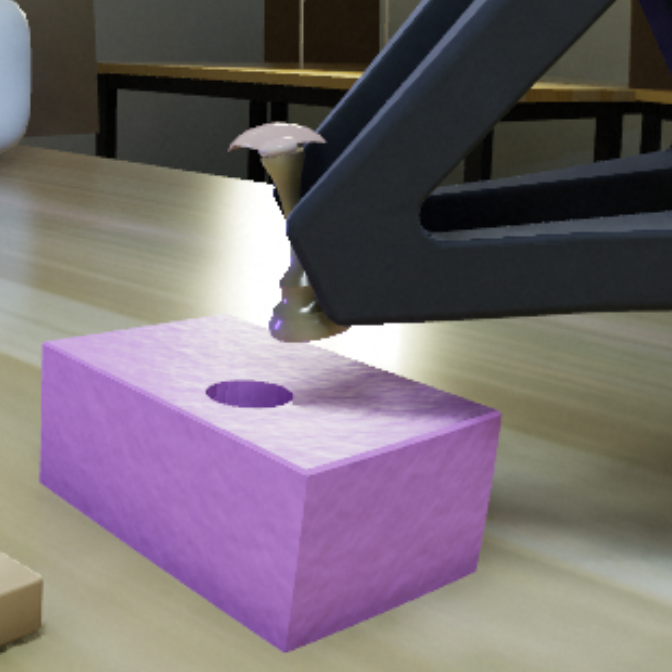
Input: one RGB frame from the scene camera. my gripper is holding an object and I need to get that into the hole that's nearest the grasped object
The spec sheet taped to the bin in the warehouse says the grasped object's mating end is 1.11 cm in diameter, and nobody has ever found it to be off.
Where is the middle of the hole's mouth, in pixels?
(249, 393)
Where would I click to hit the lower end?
(313, 328)
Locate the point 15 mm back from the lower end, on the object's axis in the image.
(293, 213)
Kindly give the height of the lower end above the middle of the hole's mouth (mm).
10 mm
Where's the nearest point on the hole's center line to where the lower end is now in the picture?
(254, 317)
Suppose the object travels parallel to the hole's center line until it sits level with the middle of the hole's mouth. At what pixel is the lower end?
(307, 407)
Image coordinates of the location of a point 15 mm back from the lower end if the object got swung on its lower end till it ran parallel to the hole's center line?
(321, 210)
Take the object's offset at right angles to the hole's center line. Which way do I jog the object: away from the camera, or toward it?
away
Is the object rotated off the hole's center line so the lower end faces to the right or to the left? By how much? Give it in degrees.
right, 13°
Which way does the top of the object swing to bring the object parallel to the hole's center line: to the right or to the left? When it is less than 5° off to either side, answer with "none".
right
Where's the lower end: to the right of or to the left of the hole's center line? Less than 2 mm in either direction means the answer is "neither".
right
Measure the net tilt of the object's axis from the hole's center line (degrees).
13°
